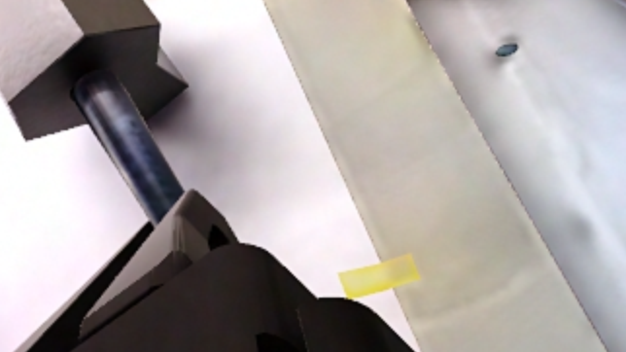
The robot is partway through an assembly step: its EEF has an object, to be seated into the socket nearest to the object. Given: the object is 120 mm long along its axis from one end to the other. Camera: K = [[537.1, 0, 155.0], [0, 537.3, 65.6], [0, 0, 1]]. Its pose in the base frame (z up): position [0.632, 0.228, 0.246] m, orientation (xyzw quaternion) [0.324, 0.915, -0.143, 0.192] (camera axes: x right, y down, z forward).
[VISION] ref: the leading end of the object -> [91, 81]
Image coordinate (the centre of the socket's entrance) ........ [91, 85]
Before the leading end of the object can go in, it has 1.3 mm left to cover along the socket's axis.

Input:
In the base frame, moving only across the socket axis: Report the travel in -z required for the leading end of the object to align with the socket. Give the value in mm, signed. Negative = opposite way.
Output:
+5.1
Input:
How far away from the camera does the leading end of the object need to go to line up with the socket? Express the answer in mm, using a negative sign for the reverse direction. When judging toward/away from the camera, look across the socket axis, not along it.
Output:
+5.8
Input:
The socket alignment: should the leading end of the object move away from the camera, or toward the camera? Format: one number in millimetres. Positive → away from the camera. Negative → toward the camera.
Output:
+5.8
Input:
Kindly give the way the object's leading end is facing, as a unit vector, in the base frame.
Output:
[-0.02, -1.00, 0.00]
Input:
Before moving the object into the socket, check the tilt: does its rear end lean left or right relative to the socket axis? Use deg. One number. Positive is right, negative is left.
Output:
-1
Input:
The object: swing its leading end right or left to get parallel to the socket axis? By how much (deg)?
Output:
Left, 1 degree
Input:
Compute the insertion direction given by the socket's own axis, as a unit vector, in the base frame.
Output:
[0.00, -1.00, 0.00]
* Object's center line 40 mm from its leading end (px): [156, 186]
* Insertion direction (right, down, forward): [-0.54, -0.75, 0.39]
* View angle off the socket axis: 65 degrees
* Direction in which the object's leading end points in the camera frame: [-0.52, -0.76, 0.38]
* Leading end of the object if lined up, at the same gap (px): [93, 88]
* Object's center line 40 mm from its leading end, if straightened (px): [157, 184]
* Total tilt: 1 degree
